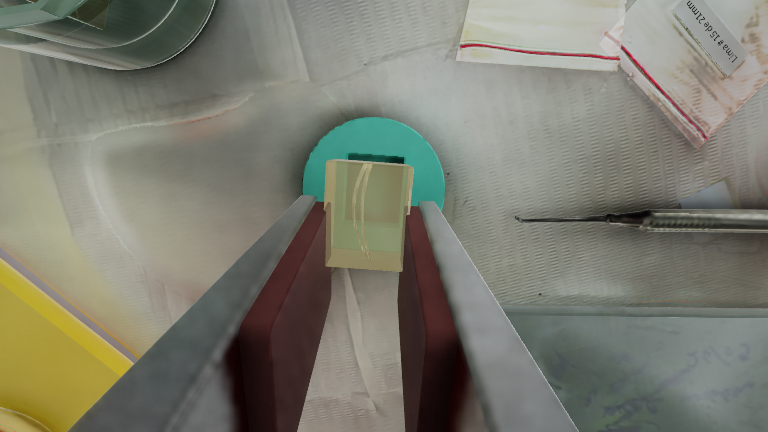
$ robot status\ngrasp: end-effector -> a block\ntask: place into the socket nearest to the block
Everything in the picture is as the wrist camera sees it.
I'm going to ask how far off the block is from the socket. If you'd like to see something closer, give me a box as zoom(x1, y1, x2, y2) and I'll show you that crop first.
zoom(300, 110, 460, 270)
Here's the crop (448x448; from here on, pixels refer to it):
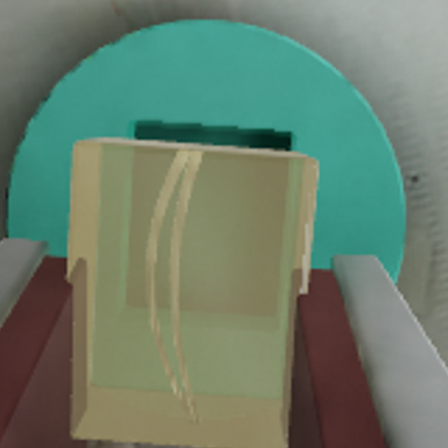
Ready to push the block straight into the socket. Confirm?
Yes. It's lined up and straight, so guide it straight in.
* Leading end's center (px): x=194, y=271
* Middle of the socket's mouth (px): x=205, y=228
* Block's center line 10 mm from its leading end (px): x=188, y=292
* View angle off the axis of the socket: 7.2 degrees
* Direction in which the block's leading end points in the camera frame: [0.00, -0.17, 0.98]
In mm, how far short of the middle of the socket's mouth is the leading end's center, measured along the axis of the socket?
Unclear when looking along the axis: probably 27 to 39 mm. A look from the side would settle it.
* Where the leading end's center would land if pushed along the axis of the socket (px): x=205, y=226
